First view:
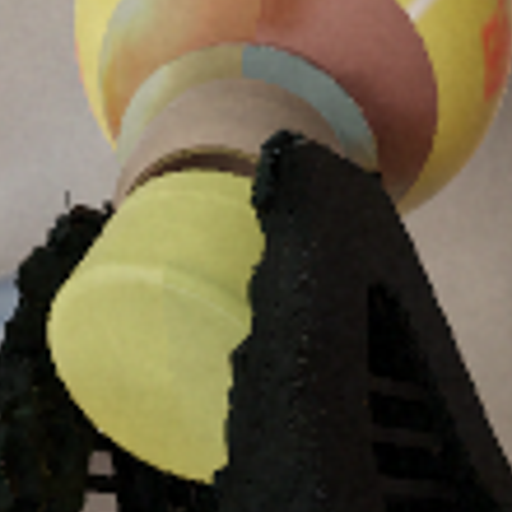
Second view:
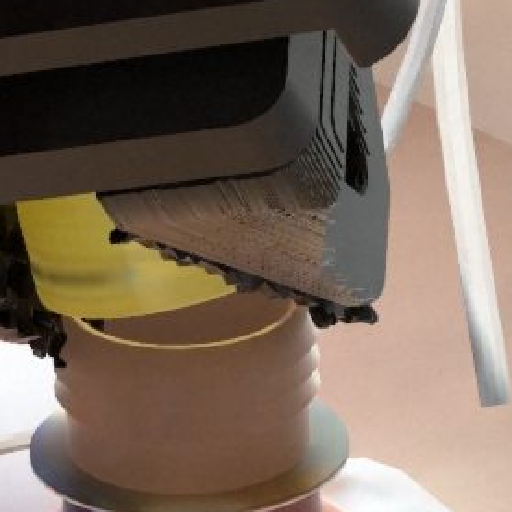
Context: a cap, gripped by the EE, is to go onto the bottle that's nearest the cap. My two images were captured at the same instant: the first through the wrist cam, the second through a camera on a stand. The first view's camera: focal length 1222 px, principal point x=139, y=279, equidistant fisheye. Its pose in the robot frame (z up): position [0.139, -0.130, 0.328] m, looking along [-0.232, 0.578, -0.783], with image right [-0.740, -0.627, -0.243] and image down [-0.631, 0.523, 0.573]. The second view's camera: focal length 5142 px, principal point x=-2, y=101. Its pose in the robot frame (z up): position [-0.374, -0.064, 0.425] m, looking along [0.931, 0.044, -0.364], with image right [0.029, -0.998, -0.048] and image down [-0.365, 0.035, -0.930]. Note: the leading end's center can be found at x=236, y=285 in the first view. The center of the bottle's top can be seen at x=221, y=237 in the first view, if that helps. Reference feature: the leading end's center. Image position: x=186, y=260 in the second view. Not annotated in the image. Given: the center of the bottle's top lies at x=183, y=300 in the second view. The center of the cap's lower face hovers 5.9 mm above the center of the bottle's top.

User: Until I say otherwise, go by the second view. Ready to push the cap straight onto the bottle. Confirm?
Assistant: No. Tilt the cap's back end 12 degrees right and 6 degrees towards the camera, pivoting on its leading end. Move the cap 3 mm away from the camera. Then slide it straight on.
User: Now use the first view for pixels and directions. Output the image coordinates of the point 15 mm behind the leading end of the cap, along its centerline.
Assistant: x=179, y=375
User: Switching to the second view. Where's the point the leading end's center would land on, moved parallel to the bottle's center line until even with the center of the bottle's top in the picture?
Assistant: x=188, y=314
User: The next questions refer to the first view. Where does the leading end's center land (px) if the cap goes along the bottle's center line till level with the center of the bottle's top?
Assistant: x=246, y=255
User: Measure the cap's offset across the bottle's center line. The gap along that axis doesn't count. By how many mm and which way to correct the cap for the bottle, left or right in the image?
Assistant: 3 mm left
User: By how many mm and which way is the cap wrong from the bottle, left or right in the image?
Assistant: 3 mm right
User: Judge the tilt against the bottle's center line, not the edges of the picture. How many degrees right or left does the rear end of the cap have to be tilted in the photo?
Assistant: 11° right.
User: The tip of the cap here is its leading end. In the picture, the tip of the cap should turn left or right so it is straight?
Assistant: left
